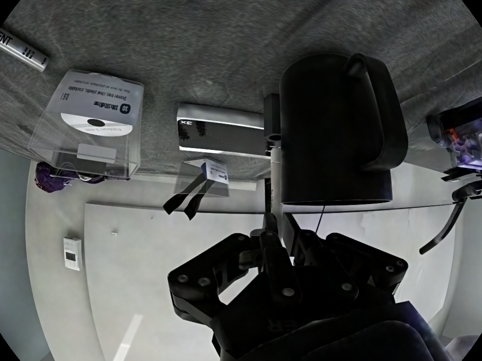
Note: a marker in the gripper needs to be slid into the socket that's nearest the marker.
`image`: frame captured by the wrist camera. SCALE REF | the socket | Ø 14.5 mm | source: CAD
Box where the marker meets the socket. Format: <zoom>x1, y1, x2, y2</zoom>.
<zoom>230, 100, 330, 200</zoom>
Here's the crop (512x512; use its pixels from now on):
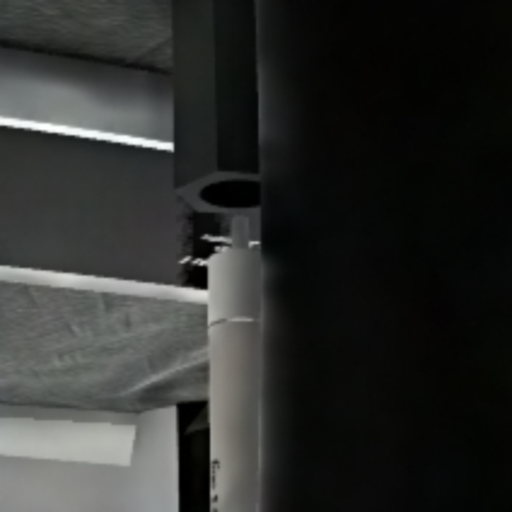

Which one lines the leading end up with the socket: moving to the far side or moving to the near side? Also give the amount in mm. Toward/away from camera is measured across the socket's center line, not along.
near side, 2.8 mm

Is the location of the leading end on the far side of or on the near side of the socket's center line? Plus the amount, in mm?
far side, 2.8 mm
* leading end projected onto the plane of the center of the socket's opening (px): (239, 200)
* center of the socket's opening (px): (238, 194)
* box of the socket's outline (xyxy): [199, 179, 277, 208]
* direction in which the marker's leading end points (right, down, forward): [0.03, -0.99, 0.17]
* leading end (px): (239, 215)
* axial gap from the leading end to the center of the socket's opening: 3.0 mm
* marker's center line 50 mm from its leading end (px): (241, 484)
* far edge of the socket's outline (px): (238, 208)
